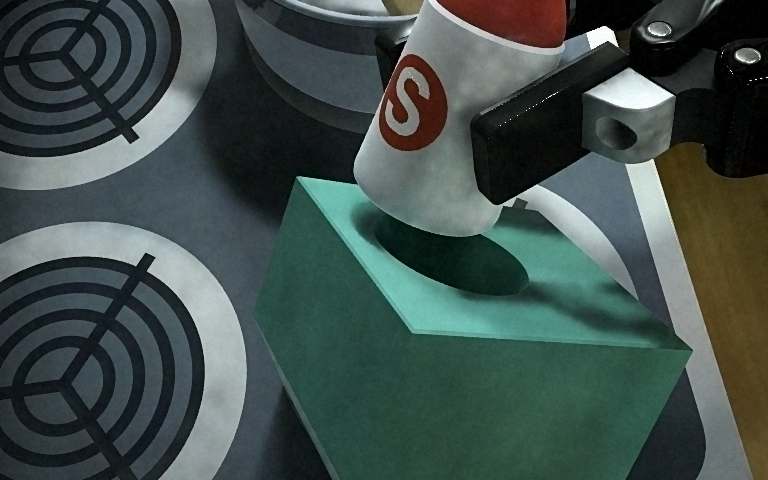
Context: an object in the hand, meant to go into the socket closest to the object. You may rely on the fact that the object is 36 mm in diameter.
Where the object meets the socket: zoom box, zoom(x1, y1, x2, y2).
zoom(210, 0, 610, 400)
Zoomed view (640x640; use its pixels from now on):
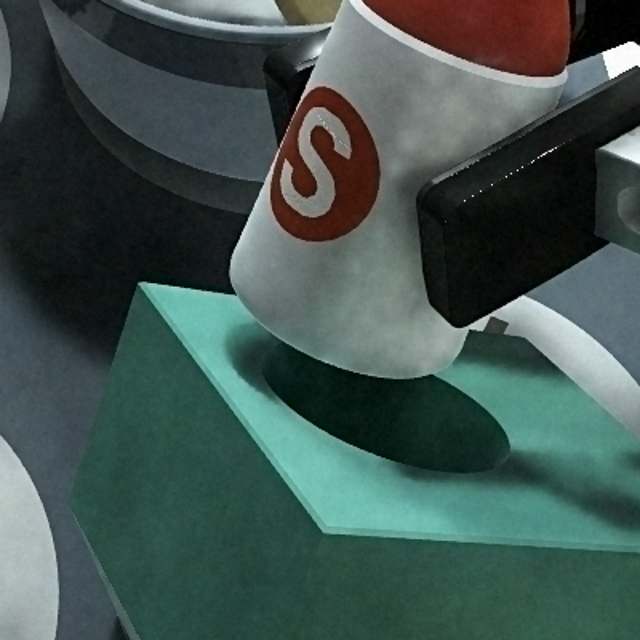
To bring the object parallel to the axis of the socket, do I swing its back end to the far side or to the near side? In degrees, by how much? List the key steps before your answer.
Leading end at [341, 315]
30 mm back along its center line: [416, 132]
If it were straight, that would be at [412, 124]
The difference has a component of 5.0 px to the near side
At about 1.53 px/mm, that's 5.0 / 1.53 = 3.3 mm
Its back end leans asin(3.3 / 30) = 6° that way, so its leading end points to the far side
Final answer: 6° to the far side
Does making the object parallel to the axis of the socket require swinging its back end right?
no
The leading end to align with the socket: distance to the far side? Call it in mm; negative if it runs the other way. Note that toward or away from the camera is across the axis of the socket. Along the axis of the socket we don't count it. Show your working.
Leading end at [341, 315], socket at [386, 402]
Gap along the axis ≈ 9.5 mm
Pushed straight in, it lands at [320, 371]
Its miss has a component of 5.4 px to the far side
Scale that way ≈ 2.47 px/mm
Offset = 5.4 / 2.47 = 2.2 mm
Final answer: -2.2
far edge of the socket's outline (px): [399, 359]
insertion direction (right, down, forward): [-0.32, 0.87, 0.38]
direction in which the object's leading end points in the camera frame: [-0.33, 0.82, 0.48]
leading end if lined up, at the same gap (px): [408, 346]
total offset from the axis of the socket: 11.0 mm
